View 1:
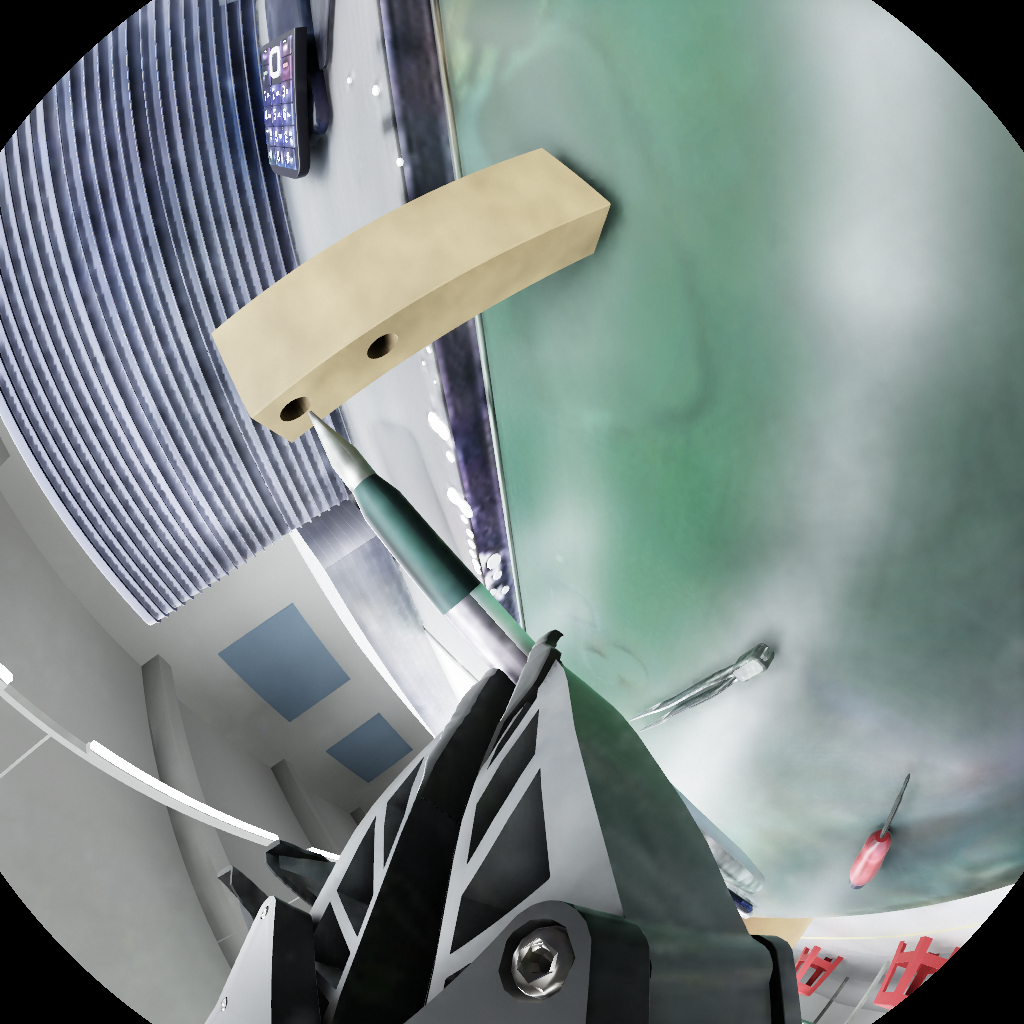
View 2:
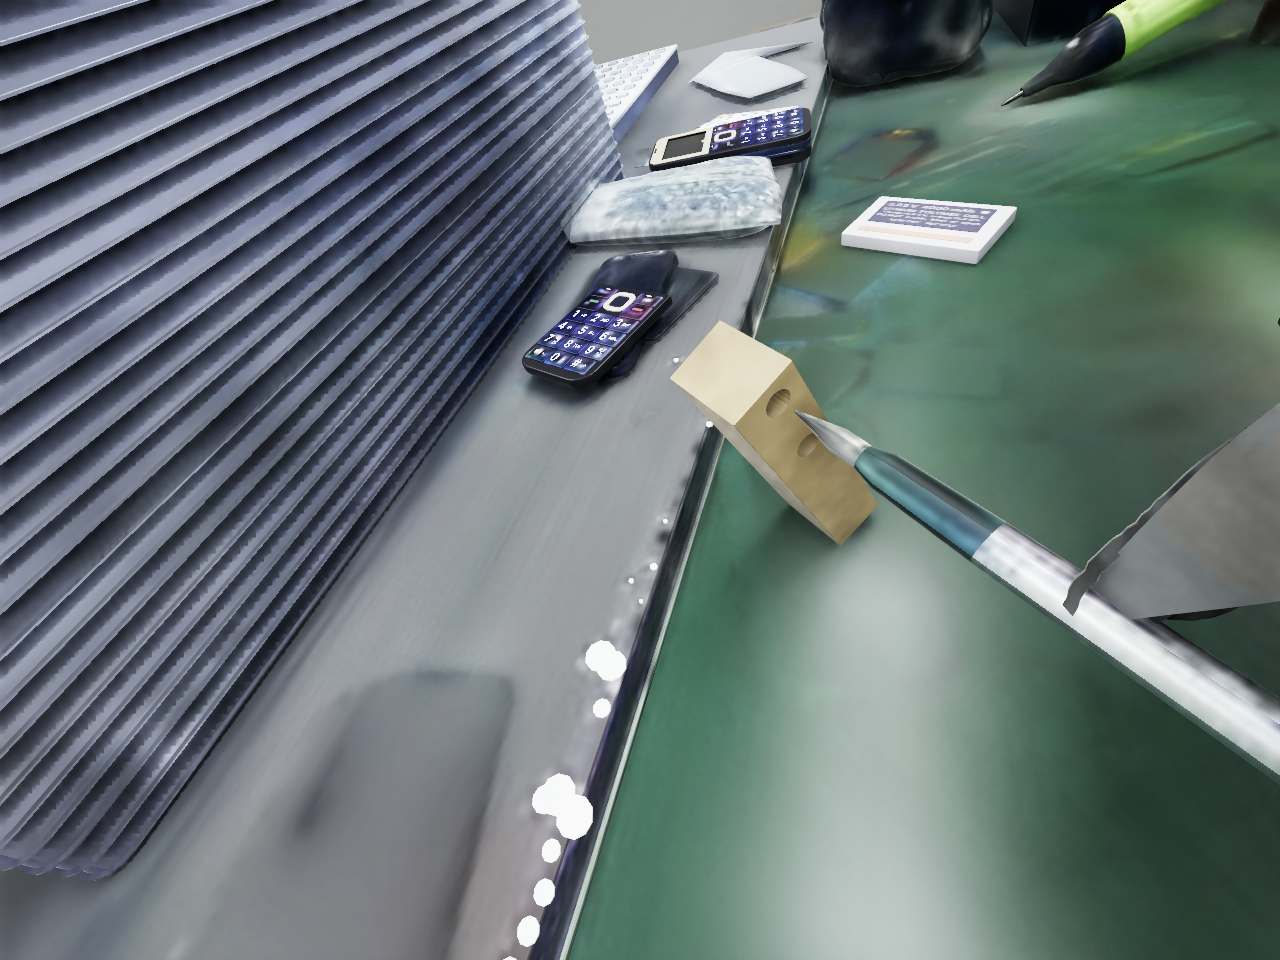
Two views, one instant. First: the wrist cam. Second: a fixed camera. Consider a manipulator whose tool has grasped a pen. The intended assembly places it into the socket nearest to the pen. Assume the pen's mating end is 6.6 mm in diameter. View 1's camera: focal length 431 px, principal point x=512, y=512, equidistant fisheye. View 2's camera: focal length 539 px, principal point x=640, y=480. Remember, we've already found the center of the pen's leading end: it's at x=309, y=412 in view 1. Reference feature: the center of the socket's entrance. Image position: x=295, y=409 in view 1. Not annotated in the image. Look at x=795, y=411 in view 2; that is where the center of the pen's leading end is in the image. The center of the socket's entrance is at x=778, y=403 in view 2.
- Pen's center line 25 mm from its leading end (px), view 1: x=372, y=493
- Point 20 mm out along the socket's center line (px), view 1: x=335, y=475
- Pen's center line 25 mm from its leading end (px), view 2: x=872, y=463
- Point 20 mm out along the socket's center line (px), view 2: x=835, y=440
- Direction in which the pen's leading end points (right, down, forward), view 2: [-0.56, -0.58, 0.60]
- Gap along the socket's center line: 3.9 mm
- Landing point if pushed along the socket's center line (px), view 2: x=785, y=404
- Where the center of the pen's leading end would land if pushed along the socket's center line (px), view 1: x=302, y=400
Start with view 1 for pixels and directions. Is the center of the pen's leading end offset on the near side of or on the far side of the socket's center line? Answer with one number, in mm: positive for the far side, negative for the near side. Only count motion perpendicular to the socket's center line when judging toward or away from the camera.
-1.8
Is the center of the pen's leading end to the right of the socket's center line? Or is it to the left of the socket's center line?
Right
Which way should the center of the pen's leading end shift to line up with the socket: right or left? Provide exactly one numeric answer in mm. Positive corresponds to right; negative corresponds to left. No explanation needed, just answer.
-2.5
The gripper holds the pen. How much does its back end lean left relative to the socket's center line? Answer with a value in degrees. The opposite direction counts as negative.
-5.0
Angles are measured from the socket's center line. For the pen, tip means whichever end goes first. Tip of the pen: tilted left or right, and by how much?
Left by 5.0°
